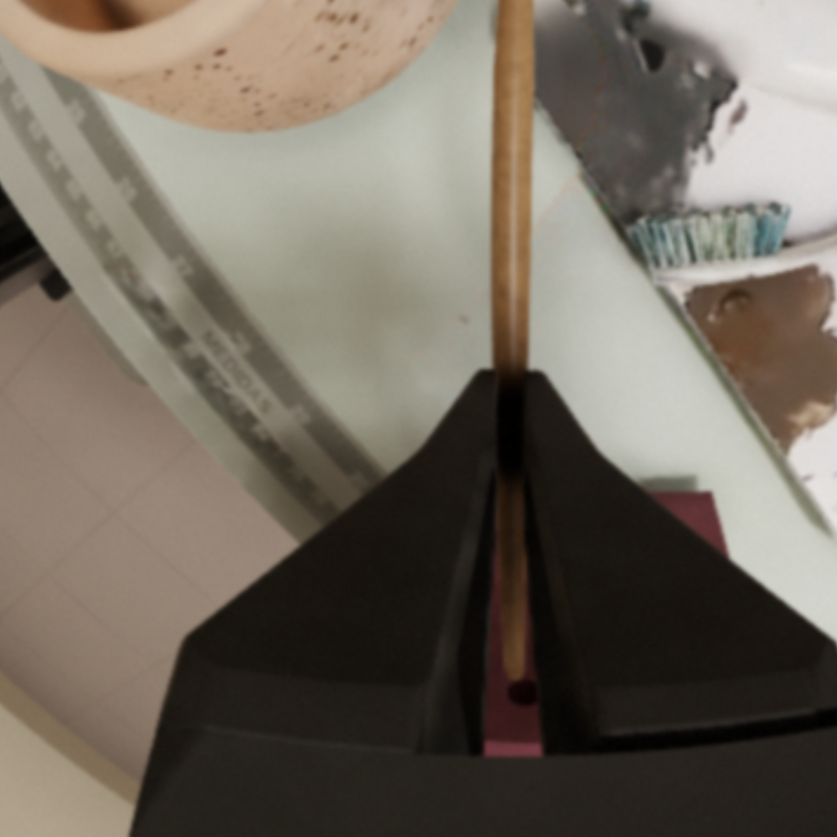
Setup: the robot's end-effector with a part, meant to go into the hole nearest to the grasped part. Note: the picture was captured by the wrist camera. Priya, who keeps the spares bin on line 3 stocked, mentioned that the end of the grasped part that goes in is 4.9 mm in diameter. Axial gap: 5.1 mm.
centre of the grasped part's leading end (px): [514, 676]
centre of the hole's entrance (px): [524, 692]
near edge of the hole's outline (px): [525, 706]
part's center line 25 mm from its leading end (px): [512, 571]
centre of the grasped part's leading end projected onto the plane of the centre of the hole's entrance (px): [515, 692]
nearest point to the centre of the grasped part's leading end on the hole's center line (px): [524, 676]
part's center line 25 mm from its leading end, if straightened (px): [511, 586]

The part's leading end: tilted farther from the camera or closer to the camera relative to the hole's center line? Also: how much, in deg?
10.0° closer

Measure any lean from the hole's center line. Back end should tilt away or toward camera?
toward

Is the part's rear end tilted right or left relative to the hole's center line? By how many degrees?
0.5° right

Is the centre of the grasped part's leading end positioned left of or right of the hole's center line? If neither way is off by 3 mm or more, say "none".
none
